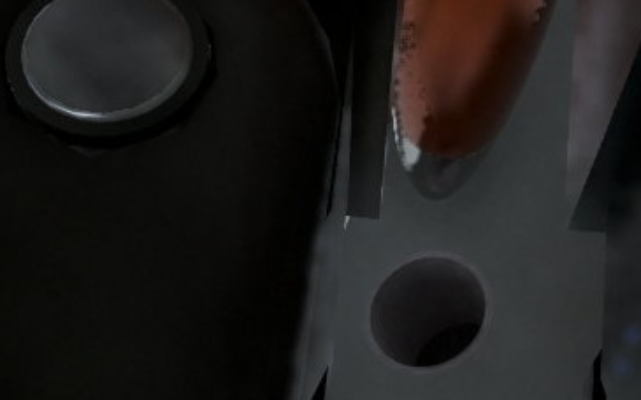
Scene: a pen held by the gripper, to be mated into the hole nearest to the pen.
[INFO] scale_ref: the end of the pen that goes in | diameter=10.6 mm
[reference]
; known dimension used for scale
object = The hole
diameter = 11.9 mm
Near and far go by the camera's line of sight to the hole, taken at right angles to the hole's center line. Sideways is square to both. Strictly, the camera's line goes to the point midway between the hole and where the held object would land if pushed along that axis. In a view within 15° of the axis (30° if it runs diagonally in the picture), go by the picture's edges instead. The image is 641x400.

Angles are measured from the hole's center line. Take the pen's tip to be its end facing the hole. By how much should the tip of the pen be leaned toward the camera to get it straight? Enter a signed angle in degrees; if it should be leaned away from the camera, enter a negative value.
11°

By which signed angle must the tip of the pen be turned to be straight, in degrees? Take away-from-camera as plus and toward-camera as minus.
-11°

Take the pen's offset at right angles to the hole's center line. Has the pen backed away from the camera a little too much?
Yes

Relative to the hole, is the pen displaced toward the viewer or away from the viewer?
Away from the viewer

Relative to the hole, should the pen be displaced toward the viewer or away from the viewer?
Toward the viewer

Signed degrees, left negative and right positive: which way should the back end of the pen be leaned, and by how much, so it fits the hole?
-15°

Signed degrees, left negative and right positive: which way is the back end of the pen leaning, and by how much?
+15°

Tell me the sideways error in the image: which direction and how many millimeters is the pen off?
Right, 6.5 mm

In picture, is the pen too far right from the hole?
Yes
